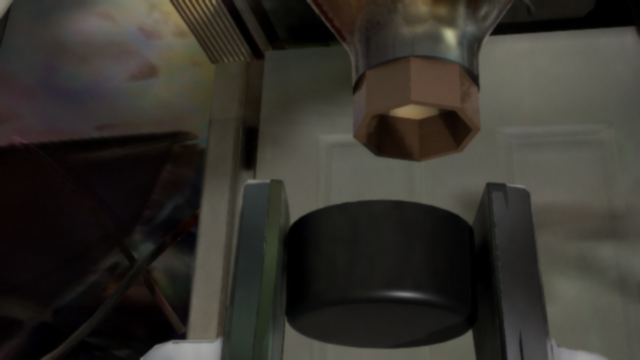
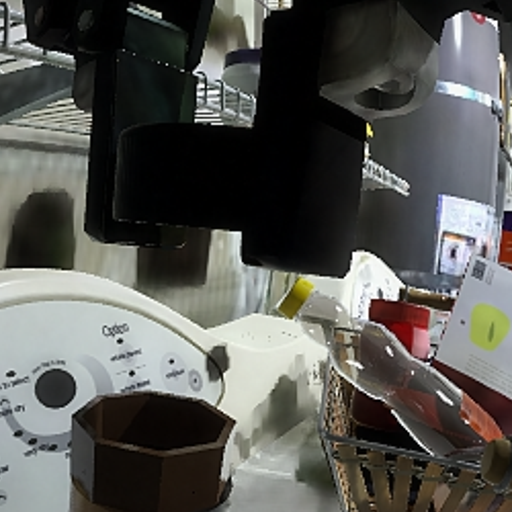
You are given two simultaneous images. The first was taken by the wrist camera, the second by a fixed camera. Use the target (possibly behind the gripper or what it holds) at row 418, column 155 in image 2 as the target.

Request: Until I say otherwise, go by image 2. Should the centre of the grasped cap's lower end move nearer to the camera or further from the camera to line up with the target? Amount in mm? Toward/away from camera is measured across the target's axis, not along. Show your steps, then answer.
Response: Image 2: leading end at x=204, y=225, target at x=155, y=418
Image 1: leading end at x=379, y=236, target at x=415, y=133
Let g be the gap along the axis, d the offset away from image 2's camera, and s the offset to the right in image 2
s ≈ 5.3 mm
In image 2 it looks 32.7 mm out along the axis: 0.92 g + 0.39 d - 0.01 s = 32.7
In image 1 it looks 17.1 mm out along the axis: 0.87 g - 0.38 d - 0.31 s = 17.1
Solving: g = 28.7 mm, d = 16.3 mm
Final answer: nearer, 16.3 mm

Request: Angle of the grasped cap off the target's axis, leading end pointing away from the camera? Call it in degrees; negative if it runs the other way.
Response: 0

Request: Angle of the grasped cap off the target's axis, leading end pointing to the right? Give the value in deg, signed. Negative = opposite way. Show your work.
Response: Leading end at x=204, y=225
10 mm back along its center line: x=208, y=167
If it were straight, that would be at x=207, y=167
The difference has a component of 0.6 px to the right
At about 5.98 px/mm, that's 0.6 / 5.98 = 0.1 mm
Its tail end leans asin(0.1 / 10) = 1° that way, so its leading end points to the left
Final answer: -1

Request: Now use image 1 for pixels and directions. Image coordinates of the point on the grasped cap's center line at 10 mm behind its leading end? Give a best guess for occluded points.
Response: x=380, y=294

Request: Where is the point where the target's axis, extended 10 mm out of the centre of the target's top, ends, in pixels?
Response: x=417, y=178

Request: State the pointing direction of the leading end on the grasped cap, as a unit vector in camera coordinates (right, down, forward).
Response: [0.03, -0.90, 0.44]

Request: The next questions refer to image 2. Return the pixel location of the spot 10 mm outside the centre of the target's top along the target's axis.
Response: x=160, y=355

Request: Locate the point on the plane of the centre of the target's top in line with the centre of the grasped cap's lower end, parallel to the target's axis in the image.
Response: x=190, y=385

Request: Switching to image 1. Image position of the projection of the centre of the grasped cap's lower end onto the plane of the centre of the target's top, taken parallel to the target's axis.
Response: x=379, y=91
